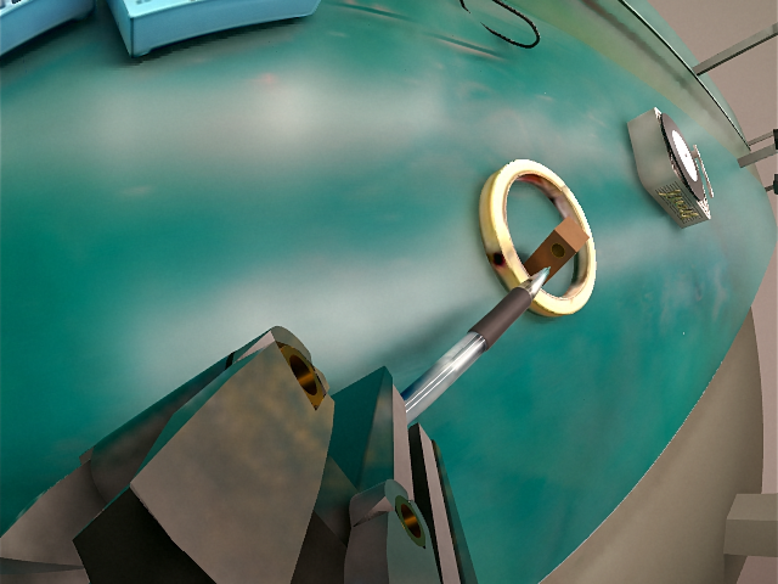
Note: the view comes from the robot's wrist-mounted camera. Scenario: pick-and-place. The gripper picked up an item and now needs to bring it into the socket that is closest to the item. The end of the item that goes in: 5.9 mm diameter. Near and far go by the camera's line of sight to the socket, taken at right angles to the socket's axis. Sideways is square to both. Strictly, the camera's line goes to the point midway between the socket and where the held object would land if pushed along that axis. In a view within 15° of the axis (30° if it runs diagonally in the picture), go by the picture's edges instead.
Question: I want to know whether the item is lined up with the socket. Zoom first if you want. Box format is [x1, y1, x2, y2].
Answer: [510, 190, 640, 320]
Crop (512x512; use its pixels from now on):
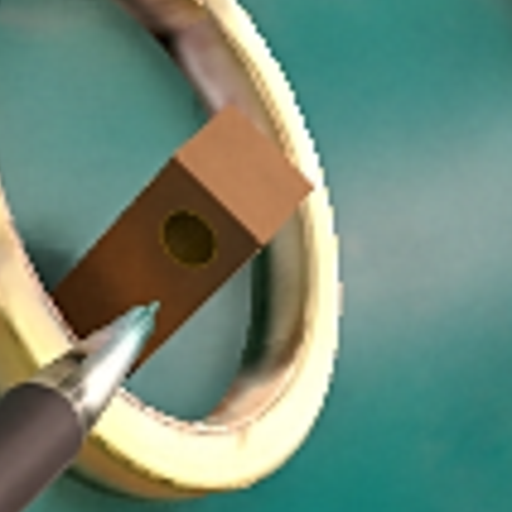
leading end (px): [157, 304]
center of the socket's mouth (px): [188, 239]
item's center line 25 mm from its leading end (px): [49, 415]
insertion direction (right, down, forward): [0.71, -0.49, 0.51]
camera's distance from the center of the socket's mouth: 19.8 cm
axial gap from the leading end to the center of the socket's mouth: 24.3 mm
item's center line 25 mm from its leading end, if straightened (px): [46, 417]
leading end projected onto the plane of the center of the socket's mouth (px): [242, 215]
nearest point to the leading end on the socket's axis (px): [100, 327]

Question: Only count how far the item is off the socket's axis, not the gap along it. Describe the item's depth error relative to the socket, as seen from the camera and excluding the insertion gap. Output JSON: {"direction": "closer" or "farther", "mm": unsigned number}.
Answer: {"direction": "closer", "mm": 8.3}

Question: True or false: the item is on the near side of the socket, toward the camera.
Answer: True

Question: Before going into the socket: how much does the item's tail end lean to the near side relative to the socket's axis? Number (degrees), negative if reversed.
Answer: +1

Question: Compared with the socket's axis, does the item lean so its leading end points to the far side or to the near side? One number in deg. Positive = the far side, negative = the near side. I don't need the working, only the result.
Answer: +1
